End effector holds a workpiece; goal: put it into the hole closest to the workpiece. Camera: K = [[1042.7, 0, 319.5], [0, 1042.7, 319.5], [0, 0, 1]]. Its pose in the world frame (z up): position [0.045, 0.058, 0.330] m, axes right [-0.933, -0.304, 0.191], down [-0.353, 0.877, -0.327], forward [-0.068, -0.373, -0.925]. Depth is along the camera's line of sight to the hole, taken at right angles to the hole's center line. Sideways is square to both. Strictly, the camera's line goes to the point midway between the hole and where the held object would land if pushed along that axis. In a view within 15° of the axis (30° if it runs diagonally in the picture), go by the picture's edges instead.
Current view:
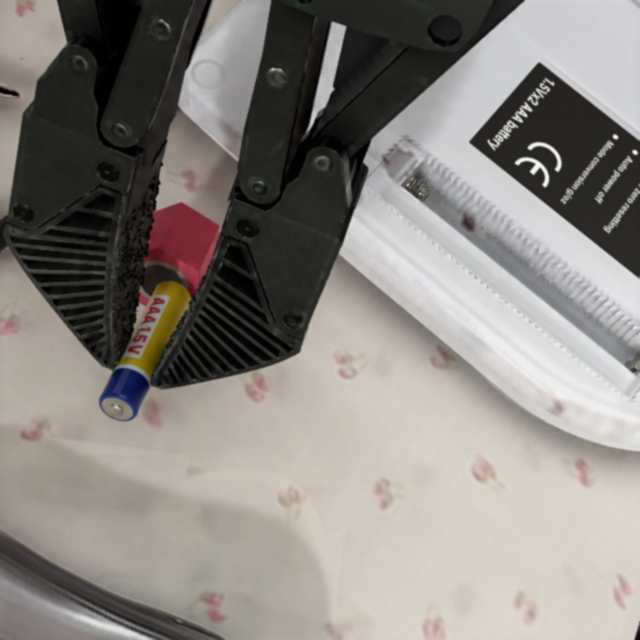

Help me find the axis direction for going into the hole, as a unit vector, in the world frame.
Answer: [0.00, -0.90, -0.44]
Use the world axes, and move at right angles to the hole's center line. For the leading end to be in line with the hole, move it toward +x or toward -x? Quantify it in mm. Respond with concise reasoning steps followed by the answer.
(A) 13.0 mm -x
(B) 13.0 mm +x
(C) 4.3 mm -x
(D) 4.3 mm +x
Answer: Move to the right ≈ -4.3 mm, along [-0.99, 0.05, -0.10]
Move further from the camera ≈ 0.8 mm, along [0.11, 0.44, -0.89]
x: -4.3 × -0.99 + 0.8 × 0.11 = 4.3 mm
=> D
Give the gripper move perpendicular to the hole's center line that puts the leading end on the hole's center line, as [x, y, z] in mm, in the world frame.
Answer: [4.4, 0.1, -0.3]
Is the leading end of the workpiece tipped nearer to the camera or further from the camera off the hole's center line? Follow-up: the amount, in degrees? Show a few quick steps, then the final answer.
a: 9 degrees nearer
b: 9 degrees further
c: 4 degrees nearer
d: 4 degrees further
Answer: If it were straight, the workpiece would be seen about 43° from end-on
It's seen about 47° from end-on
Its tail end leans 47 - 43 = 4° further from the camera, so its leading end points nearer to the camera
=> c
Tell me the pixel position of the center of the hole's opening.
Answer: [161, 283]
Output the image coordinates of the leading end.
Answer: [173, 293]
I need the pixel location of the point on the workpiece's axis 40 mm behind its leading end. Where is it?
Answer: [122, 398]
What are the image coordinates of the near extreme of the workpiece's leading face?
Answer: [179, 281]
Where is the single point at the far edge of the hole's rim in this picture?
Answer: [154, 298]
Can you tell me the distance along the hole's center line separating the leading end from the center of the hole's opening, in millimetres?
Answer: 2.4 mm
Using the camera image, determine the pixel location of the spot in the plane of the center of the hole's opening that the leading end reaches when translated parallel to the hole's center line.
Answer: [176, 288]
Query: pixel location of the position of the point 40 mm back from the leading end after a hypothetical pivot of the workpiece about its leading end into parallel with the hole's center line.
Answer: [126, 394]
